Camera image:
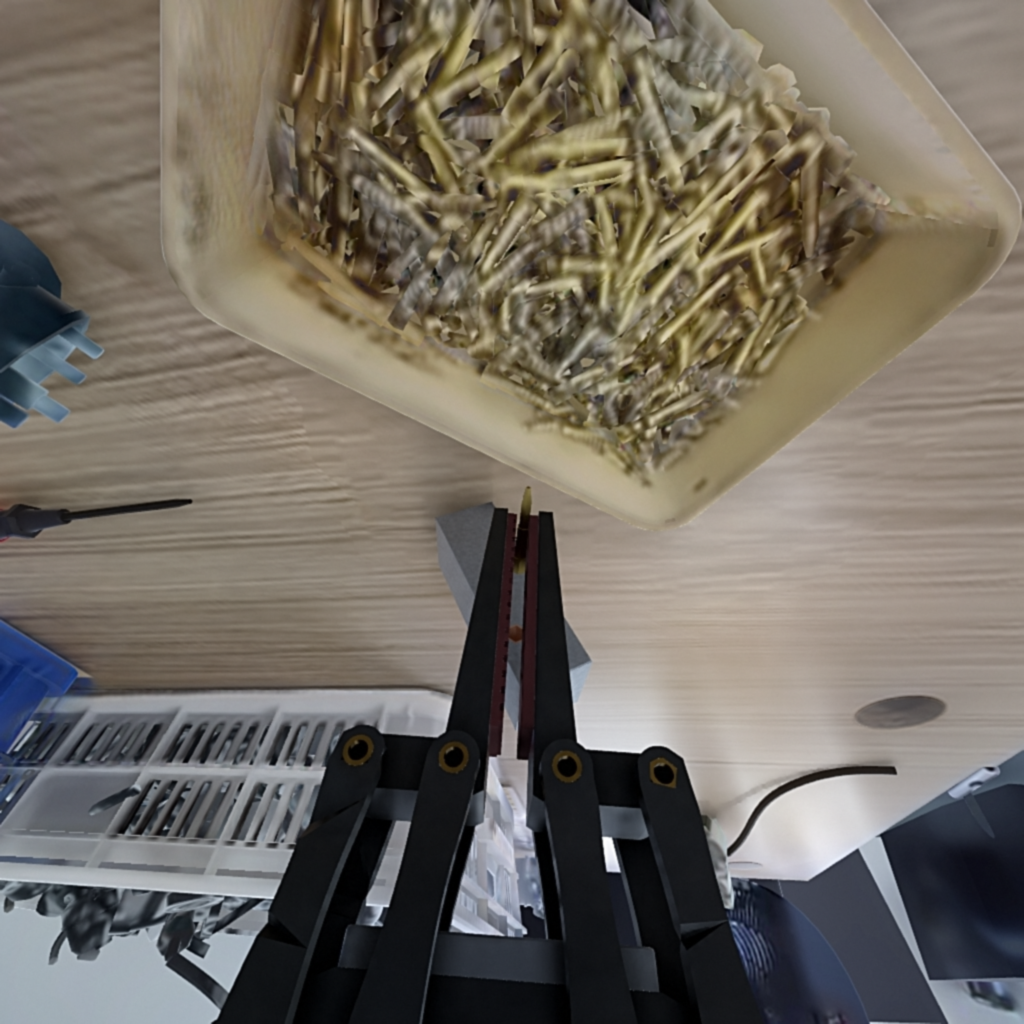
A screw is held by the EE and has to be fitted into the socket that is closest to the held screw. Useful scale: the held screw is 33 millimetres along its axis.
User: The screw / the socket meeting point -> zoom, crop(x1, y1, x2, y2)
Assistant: crop(440, 450, 670, 680)
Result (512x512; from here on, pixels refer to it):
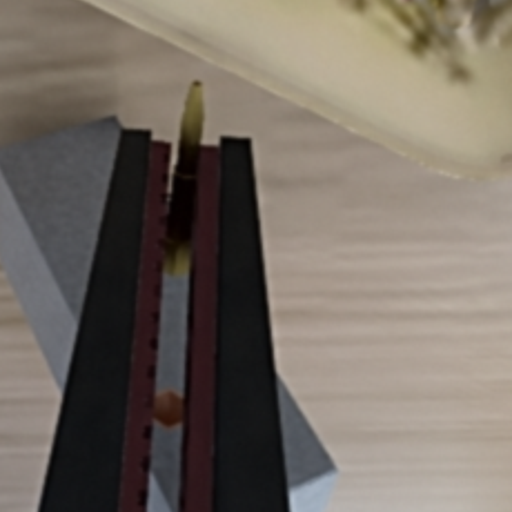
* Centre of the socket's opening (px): (169, 409)
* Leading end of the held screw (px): (174, 265)
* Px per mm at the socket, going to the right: 5.6
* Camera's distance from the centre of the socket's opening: 19.6 cm
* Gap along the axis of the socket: 32 mm
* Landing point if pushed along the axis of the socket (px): (162, 372)
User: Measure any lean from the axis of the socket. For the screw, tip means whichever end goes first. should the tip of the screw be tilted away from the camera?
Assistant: yes
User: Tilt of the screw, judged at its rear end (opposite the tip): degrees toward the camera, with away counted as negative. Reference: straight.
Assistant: -16°
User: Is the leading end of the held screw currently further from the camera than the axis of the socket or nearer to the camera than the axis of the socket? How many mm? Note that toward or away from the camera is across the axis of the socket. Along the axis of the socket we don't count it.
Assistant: Further, 7 mm
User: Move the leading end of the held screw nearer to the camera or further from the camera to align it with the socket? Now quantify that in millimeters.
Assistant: Nearer, 7 mm
